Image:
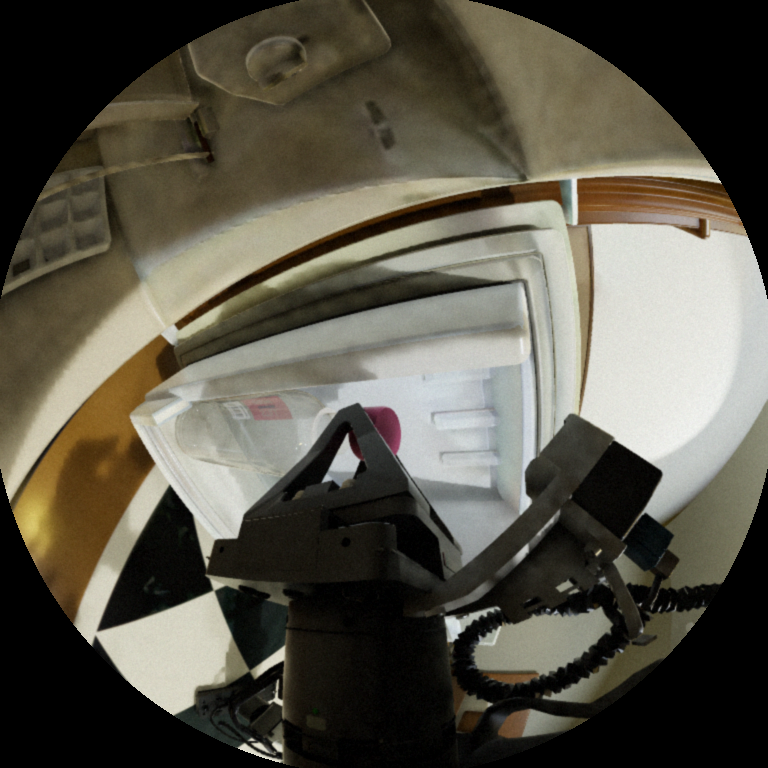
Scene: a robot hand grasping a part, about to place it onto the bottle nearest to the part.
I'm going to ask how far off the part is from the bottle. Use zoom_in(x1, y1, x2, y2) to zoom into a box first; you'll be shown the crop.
zoom_in(310, 380, 410, 480)
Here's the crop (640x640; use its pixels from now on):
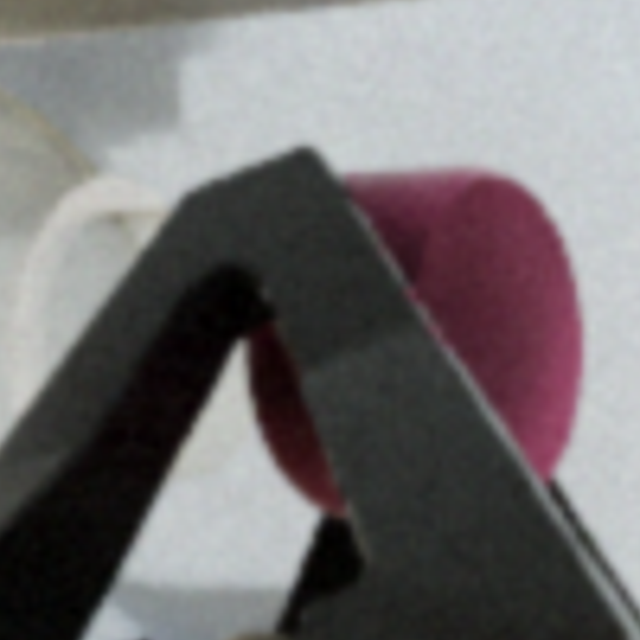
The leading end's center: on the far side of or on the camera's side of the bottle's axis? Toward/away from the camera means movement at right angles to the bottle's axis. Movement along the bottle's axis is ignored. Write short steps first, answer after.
Leading end at [350, 346], bottle at [196, 342]
Gap along the axis ≈ 15.3 mm
Pushed straight on, it lands at [208, 347]
Its miss has a component of 12.1 px away from the camera
Scale that way ≈ 5.98 px/mm
Offset = 12.1 / 5.98 = 2.0 mm
So: far side
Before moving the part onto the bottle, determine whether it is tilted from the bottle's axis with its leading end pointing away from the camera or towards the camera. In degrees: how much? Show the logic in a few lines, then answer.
Leading end at [350, 346]
10 mm back along its center line: [444, 344]
If it were straight, that would be at [450, 344]
The difference has a component of 5.5 px towards the camera
At about 5.07 px/mm, that's 5.5 / 5.07 = 1.1 mm
Its rear end leans asin(1.1 / 10) = 6° that way, so its leading end points away from the camera
So: away, 6 degrees
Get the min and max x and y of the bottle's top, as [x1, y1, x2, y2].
[115, 207, 266, 477]
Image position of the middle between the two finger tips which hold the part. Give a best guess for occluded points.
[359, 305]
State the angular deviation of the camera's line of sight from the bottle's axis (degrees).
56 degrees
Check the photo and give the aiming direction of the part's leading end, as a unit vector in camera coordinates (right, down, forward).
[-0.85, 0.11, 0.51]
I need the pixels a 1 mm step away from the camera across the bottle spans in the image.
6.0
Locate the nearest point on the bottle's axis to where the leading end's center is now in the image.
[338, 341]
